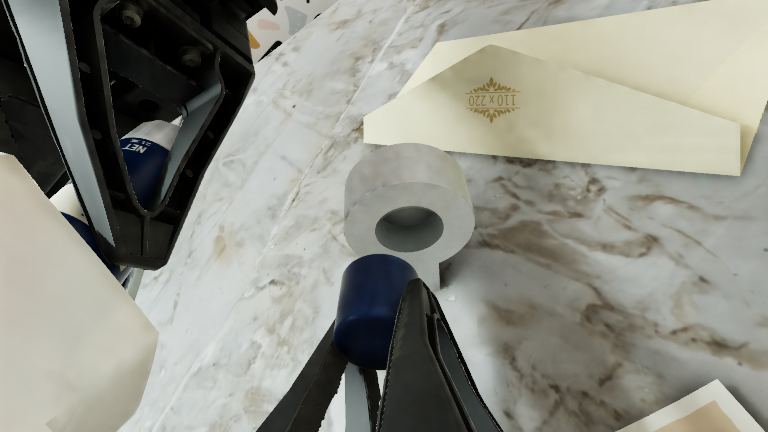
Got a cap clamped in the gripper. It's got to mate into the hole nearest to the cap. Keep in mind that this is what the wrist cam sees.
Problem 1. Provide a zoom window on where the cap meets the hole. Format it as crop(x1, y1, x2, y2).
crop(210, 130, 470, 390)
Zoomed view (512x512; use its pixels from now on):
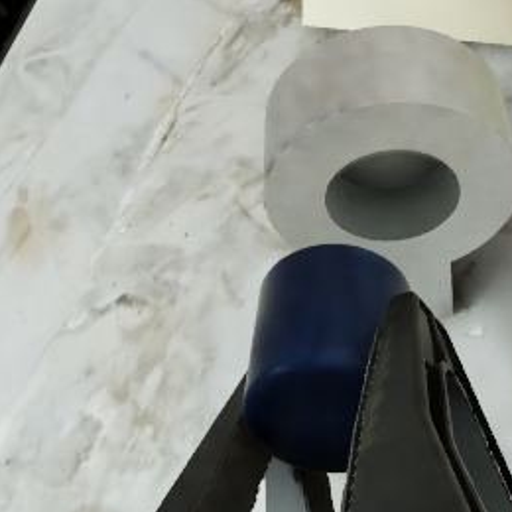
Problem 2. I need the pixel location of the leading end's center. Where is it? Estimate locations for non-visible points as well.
(335, 301)
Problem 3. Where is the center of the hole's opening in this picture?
(392, 198)
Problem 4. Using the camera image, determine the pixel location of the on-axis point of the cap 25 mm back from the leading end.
(329, 422)
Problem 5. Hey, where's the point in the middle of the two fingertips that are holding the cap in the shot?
(344, 347)
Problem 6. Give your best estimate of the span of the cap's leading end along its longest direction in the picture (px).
154 px
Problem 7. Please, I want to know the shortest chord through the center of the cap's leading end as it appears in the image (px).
112 px
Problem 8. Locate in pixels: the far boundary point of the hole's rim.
(394, 240)
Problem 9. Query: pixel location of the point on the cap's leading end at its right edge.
(412, 298)
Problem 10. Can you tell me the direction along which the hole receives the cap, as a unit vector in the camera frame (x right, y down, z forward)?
[-0.04, -0.72, 0.70]
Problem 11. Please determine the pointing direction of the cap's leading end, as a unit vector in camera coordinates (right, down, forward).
[0.03, -0.57, 0.82]
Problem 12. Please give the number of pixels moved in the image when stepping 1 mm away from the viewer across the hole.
3.3
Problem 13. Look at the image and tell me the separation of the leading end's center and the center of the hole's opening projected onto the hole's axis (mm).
30.9 mm
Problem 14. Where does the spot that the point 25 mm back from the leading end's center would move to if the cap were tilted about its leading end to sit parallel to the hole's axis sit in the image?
(342, 440)
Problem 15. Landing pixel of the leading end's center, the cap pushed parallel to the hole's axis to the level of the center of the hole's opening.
(329, 171)
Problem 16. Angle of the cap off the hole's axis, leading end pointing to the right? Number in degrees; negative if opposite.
3.3
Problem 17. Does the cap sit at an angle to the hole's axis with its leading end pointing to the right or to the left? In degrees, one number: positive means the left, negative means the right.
-3.3
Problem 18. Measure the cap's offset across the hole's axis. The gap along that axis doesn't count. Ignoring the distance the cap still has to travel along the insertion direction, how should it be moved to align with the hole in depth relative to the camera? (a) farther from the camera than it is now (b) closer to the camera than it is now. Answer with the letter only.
a
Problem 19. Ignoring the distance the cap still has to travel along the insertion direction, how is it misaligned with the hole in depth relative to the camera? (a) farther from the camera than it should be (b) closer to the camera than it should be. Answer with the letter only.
b
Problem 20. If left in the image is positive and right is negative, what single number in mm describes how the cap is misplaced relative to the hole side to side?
+12.0 mm
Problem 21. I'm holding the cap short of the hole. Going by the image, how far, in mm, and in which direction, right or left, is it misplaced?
12.0 mm, left
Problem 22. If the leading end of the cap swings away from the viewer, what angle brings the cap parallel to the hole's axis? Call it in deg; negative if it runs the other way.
-11.2
